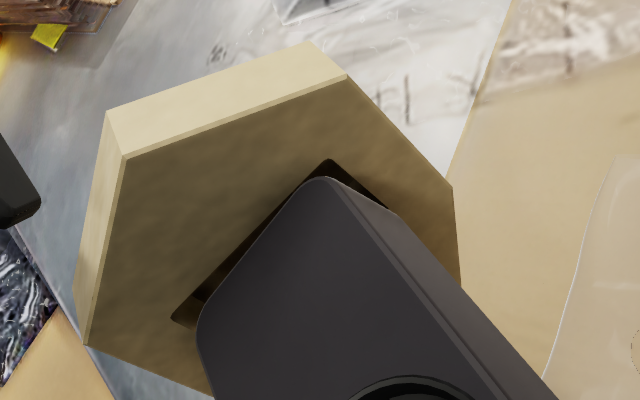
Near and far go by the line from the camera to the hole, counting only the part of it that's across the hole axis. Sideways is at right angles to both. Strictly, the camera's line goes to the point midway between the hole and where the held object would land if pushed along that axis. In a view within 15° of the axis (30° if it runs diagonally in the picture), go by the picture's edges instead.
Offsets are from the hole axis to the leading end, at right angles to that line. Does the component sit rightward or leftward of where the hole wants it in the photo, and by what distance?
Rightward, 1 mm
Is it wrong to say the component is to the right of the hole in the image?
No
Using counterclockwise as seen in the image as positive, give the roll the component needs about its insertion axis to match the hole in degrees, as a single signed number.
-8
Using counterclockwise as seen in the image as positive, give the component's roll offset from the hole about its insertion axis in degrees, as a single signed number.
8
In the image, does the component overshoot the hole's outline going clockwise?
No.
